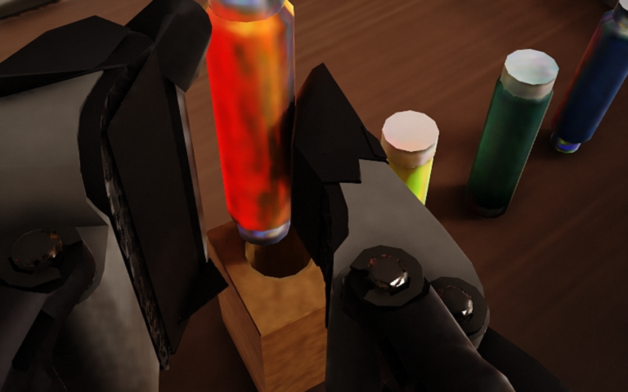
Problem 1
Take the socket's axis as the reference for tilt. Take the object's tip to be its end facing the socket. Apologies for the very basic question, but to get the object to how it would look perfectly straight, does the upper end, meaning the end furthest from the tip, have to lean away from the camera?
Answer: No
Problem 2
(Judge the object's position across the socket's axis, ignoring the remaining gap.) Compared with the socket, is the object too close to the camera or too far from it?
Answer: Too far
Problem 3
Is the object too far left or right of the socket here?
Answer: left
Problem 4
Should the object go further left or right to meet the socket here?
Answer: right
